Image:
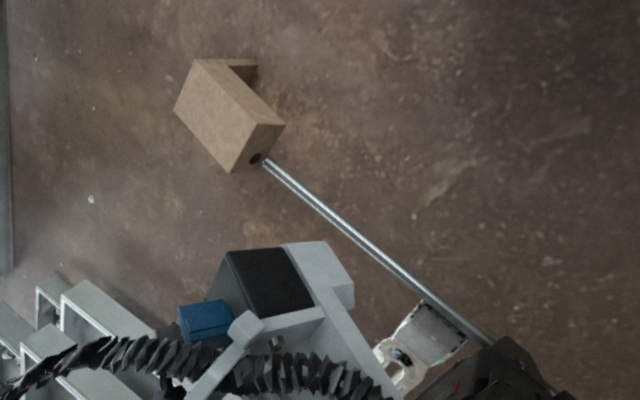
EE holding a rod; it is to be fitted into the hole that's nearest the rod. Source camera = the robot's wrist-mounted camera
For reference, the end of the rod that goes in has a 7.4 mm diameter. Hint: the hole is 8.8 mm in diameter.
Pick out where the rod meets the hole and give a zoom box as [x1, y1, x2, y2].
[210, 110, 310, 210]
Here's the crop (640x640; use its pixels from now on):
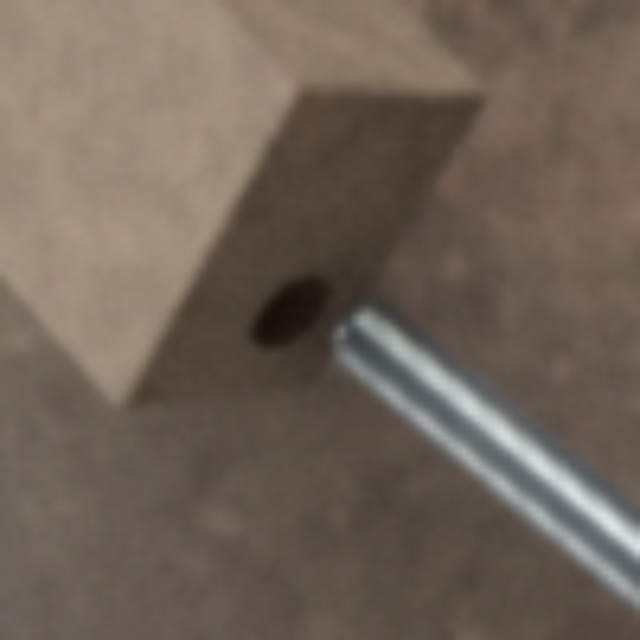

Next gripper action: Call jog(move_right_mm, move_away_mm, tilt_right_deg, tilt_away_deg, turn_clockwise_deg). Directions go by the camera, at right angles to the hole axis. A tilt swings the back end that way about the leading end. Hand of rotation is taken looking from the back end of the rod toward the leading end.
jog(-3.4, -3.9, -7, -4, 0)
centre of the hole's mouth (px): [291, 312]
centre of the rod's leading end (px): [354, 324]
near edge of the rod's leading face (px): [342, 311]
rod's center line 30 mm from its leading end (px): [597, 523]
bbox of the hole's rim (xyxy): [251, 274, 330, 349]
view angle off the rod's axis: 66°
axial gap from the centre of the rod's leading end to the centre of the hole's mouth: 3.1 mm
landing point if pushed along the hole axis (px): [333, 302]
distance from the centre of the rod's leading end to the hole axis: 5.2 mm
